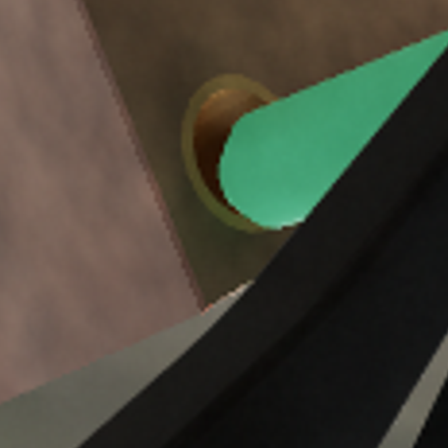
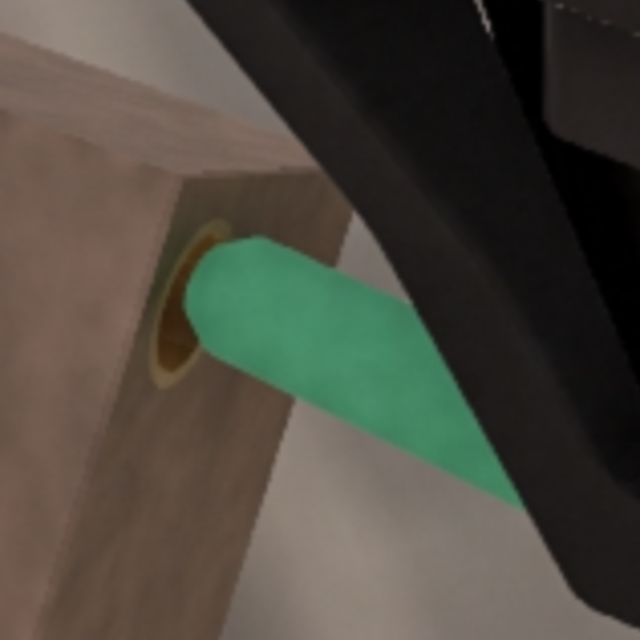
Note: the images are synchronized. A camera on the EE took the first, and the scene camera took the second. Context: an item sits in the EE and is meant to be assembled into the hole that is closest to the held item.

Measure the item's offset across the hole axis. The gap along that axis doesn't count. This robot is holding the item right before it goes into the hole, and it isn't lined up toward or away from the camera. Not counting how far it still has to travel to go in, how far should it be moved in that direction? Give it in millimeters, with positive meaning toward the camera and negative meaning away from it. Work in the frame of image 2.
-2 mm
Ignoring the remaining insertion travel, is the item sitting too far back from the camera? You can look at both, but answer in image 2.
No.
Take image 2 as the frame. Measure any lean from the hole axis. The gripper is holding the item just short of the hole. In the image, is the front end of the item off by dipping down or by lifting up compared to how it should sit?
up
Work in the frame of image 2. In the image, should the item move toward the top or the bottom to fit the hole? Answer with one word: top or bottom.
bottom
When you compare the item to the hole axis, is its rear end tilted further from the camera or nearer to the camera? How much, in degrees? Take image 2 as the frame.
Nearer, 4°
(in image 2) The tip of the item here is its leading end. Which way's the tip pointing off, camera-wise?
Away from the camera.
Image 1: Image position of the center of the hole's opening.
(244, 151)
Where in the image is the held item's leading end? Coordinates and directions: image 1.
(243, 177)
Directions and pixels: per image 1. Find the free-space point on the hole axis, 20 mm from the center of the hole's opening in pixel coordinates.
(417, 62)
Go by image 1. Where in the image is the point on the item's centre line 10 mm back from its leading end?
(338, 142)
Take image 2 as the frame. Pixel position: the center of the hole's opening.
(191, 303)
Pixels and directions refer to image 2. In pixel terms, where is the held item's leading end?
(206, 280)
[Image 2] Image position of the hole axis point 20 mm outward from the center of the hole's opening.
(458, 404)
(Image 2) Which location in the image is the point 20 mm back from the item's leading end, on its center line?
(458, 401)
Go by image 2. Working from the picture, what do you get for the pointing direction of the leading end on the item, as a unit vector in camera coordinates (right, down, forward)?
[-0.81, -0.37, 0.46]
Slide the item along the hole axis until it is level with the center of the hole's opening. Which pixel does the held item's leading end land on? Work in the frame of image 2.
(191, 275)
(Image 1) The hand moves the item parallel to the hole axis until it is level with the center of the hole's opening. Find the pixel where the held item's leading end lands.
(234, 181)
